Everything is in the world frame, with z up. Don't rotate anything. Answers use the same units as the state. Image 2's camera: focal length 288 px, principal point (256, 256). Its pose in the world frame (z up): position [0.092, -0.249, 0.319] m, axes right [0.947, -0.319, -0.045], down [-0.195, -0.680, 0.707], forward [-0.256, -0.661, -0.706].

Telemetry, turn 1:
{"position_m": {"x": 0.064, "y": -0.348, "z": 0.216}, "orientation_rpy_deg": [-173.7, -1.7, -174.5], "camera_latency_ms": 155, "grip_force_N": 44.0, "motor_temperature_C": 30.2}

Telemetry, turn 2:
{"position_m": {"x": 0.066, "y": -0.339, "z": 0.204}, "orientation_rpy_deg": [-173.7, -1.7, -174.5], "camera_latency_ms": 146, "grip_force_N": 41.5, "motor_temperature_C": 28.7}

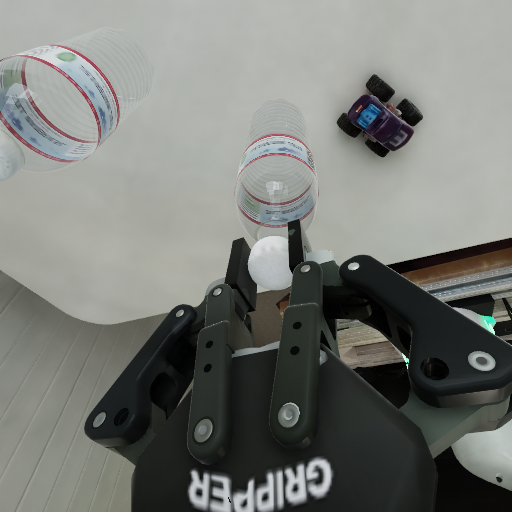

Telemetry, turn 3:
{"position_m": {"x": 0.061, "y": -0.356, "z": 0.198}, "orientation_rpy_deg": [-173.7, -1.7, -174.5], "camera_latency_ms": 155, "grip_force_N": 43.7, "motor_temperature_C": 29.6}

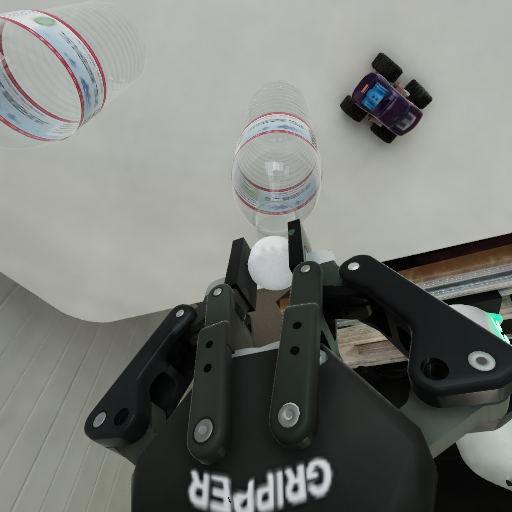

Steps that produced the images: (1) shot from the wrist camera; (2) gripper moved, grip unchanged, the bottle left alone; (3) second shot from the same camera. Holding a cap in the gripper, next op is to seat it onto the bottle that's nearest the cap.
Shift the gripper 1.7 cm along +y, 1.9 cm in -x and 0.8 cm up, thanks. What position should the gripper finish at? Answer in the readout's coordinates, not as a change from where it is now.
{"x": 0.042, "y": -0.339, "z": 0.206}
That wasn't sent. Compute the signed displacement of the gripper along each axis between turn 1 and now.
{"x": -0.003, "y": -0.008, "z": -0.018}
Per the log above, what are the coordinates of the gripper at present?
{"x": 0.061, "y": -0.356, "z": 0.198}
